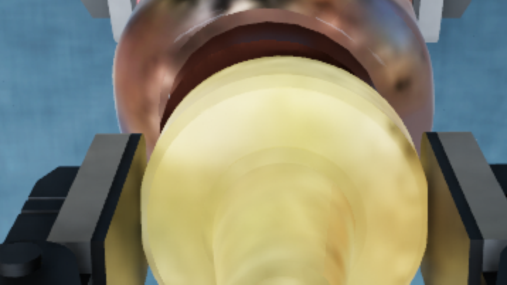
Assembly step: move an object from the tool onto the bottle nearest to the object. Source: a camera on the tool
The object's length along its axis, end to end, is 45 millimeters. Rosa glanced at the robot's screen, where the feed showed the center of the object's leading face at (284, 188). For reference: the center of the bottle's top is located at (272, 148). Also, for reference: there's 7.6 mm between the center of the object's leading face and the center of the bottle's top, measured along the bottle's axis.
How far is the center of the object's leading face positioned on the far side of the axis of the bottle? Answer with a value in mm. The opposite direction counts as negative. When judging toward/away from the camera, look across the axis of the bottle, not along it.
3.2
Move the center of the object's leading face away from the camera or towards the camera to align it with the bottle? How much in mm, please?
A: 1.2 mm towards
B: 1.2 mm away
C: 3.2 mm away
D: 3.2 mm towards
D
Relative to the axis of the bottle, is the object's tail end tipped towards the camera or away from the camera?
towards
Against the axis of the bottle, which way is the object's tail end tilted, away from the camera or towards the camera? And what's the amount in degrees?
towards, 10.6°
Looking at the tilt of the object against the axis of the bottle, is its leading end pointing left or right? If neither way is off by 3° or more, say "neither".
neither
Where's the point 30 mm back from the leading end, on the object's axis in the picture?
(284, 259)
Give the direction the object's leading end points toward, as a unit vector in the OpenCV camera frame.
[0.00, -0.15, 0.99]
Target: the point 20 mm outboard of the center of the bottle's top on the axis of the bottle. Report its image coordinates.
(270, 209)
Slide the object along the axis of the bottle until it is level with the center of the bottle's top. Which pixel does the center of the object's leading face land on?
(284, 166)
